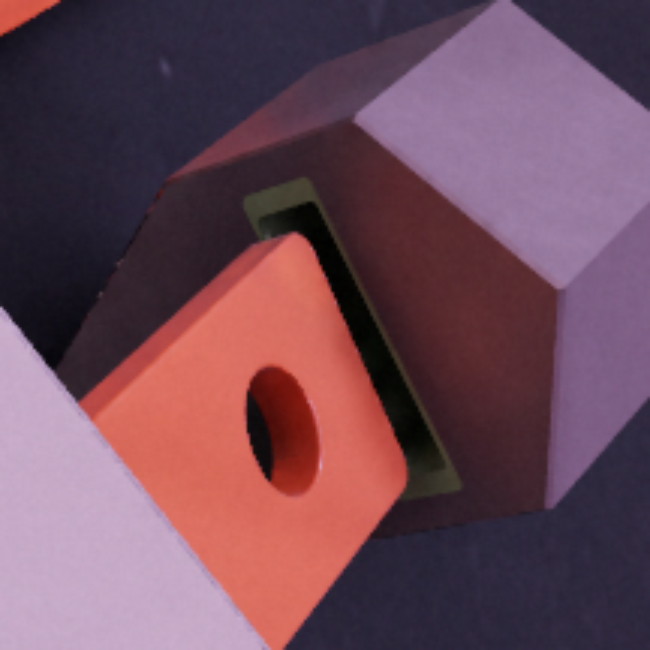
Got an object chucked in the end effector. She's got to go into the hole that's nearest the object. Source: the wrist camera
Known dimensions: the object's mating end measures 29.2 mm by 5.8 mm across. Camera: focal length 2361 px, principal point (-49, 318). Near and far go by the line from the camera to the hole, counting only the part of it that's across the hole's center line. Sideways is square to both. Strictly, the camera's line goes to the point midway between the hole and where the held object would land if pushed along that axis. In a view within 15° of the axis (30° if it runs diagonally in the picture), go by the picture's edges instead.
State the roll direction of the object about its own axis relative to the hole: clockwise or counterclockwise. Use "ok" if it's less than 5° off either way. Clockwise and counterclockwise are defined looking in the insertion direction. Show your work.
Across its leading end, its midline runs from (280, 233) to (389, 478)
Matched to the hole, that would run from (275, 235) to (395, 476)
So it's rolled about 3° clockwise
So: ok

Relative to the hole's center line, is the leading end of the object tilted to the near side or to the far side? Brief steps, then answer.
If it were straight, the object would be seen about 42° from end-on
It's seen about 34° from end-on
Its back end leans 42 - 34 = 8° to the near side, so its leading end points to the far side
So: Far side

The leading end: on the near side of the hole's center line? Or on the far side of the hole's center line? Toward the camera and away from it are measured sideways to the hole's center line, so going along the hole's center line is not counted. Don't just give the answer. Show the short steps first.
Leading end at (335, 357), hole at (351, 343)
Gap along the axis ≈ 5.3 mm
Pushed straight in, it lands at (361, 333)
Its miss has a component of 14.6 px to the near side
Scale that way ≈ 7.32 px/mm
Offset = 14.6 / 7.32 = 2.0 mm
So: Near side

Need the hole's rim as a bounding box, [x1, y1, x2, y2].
[254, 199, 448, 480]

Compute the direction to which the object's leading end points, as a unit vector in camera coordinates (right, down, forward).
[0.51, -0.40, 0.76]

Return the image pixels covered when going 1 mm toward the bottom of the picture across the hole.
9.8

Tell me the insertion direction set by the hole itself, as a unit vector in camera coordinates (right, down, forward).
[0.60, -0.45, 0.66]

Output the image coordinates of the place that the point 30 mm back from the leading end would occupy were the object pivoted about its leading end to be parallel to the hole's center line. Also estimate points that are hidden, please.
(175, 506)
